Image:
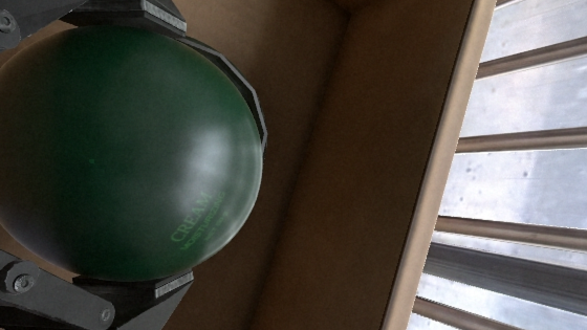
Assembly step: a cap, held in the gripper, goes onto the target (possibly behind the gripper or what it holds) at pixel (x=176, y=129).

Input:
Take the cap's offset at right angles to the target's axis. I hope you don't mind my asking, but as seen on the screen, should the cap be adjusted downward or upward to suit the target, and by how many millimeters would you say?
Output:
Upward, 11.7 mm

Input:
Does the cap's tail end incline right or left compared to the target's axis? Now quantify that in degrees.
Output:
left, 24°

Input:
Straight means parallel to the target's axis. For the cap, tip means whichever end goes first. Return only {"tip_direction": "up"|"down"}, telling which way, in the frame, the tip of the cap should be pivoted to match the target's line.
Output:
{"tip_direction": "down"}

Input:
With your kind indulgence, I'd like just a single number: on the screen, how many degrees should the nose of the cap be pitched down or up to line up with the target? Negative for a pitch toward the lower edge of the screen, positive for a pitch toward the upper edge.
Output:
-3°

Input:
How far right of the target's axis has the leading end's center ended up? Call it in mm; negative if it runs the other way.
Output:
-17.8

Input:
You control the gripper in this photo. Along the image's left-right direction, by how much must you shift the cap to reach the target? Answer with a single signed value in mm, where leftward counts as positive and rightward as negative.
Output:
-17.8 mm

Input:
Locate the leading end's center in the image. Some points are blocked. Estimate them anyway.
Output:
[133, 158]

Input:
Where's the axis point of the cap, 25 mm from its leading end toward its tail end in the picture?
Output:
[99, 160]

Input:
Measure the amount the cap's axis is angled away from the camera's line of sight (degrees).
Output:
17°

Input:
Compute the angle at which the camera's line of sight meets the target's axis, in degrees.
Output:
12°

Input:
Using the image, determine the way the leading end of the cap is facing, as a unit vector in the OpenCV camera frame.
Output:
[-0.23, -0.14, 0.96]

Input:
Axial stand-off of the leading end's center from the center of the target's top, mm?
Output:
Hard to tell when looking along the axis: probably 15 to 35 mm. A side view would settle it.

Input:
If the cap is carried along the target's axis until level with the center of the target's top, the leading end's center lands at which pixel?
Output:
[123, 160]

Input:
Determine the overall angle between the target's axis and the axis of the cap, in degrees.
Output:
24°
